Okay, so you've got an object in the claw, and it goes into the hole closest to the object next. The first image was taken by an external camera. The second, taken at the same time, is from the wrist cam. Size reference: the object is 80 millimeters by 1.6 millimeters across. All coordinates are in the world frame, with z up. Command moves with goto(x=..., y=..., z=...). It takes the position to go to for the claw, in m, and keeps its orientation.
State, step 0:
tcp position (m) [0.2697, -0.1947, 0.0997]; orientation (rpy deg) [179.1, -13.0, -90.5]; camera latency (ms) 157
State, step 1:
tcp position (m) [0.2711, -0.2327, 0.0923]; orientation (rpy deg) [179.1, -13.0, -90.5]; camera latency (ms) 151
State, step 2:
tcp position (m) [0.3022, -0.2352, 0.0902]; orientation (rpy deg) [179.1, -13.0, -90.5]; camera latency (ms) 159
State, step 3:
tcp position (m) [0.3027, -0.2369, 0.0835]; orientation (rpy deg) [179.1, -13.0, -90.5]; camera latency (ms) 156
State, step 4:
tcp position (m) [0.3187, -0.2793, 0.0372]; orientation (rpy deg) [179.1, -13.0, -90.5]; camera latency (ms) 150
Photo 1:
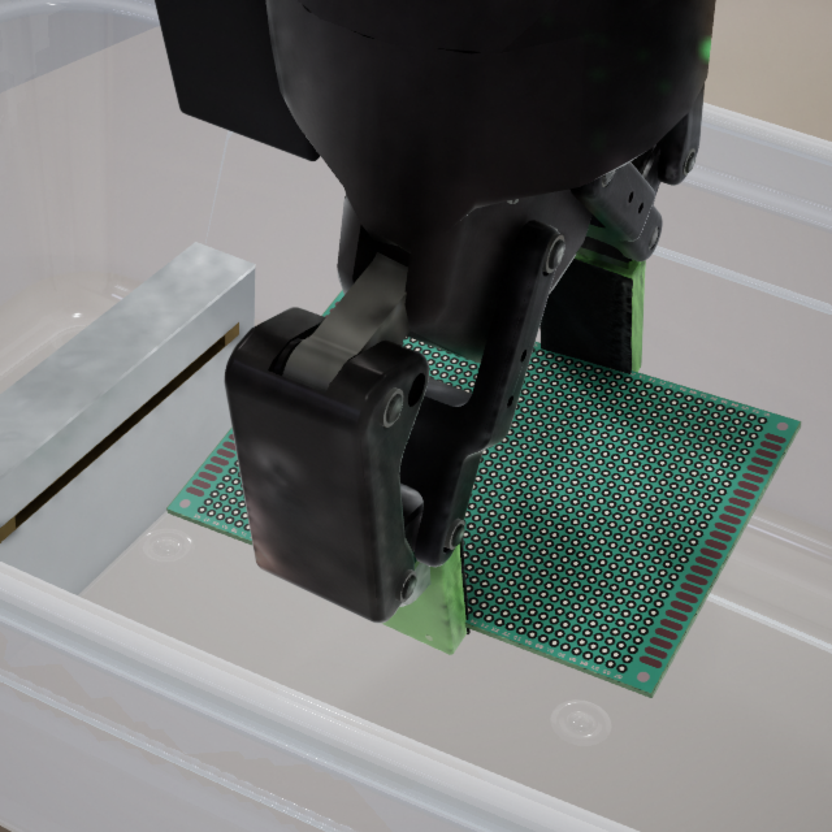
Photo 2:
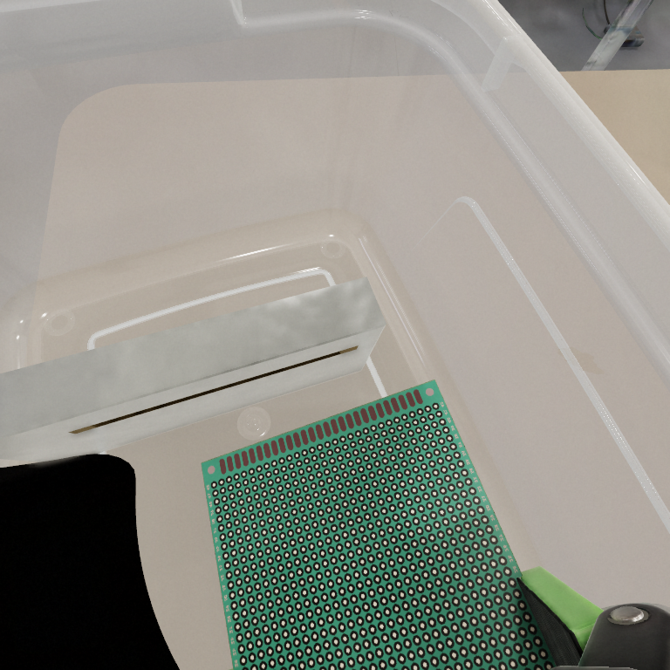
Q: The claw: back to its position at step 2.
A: goto(x=0.3022, y=-0.2352, z=0.0902)

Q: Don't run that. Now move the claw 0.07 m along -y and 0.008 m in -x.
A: goto(x=0.3107, y=-0.3493, z=0.0372)
